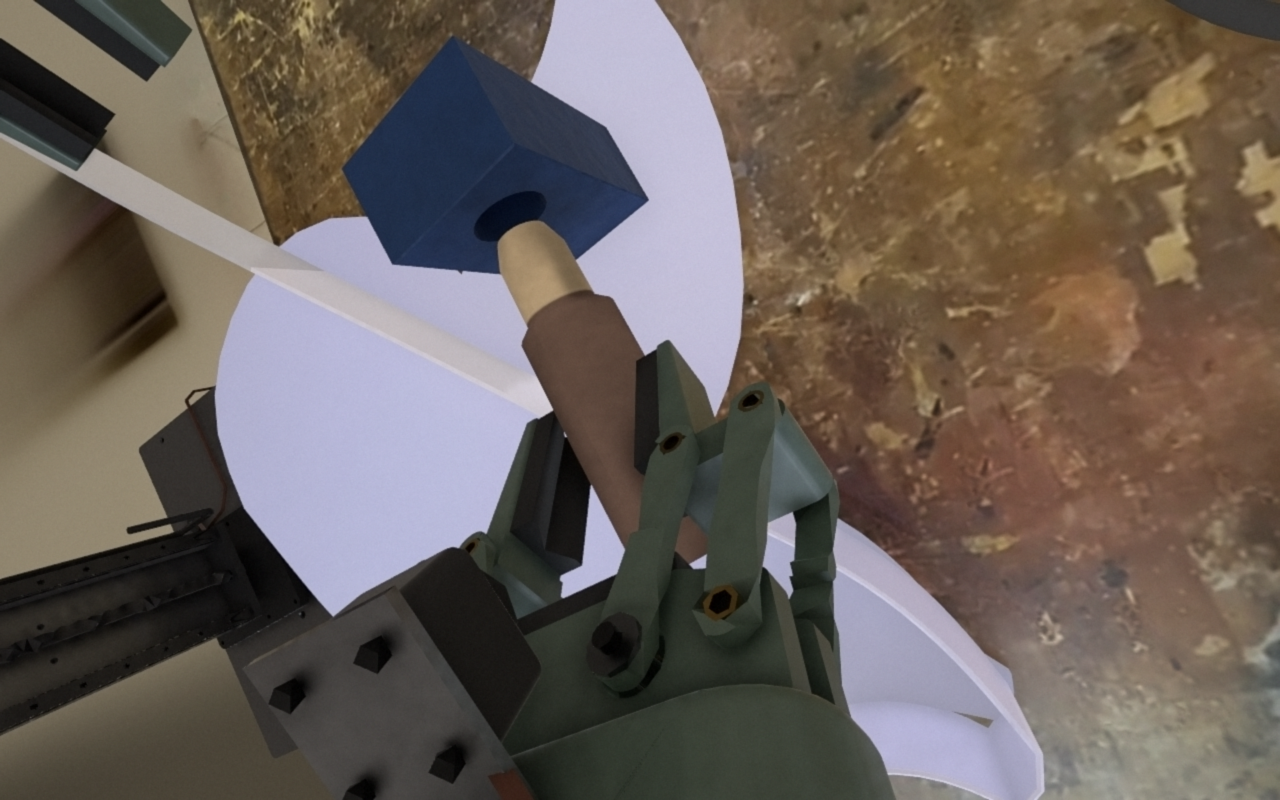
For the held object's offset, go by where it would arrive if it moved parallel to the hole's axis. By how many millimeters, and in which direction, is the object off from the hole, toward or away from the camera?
9.2 mm toward the camera
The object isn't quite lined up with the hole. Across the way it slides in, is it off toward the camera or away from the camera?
toward
